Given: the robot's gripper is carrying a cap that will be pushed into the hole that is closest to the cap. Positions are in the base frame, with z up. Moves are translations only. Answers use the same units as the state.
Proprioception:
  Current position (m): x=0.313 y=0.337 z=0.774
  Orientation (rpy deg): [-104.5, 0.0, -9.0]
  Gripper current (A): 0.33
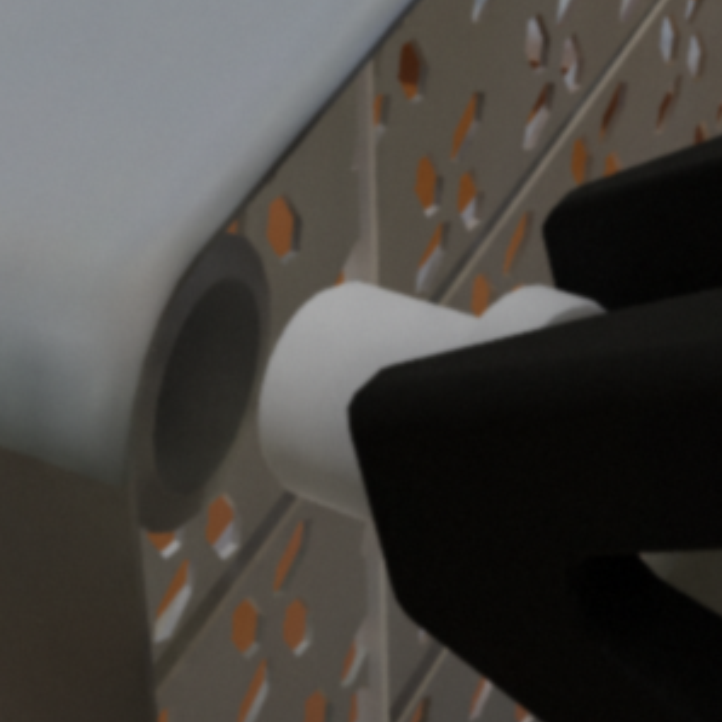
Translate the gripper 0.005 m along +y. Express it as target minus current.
x=0.000 y=0.005 z=0.000
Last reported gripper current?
0.33 A
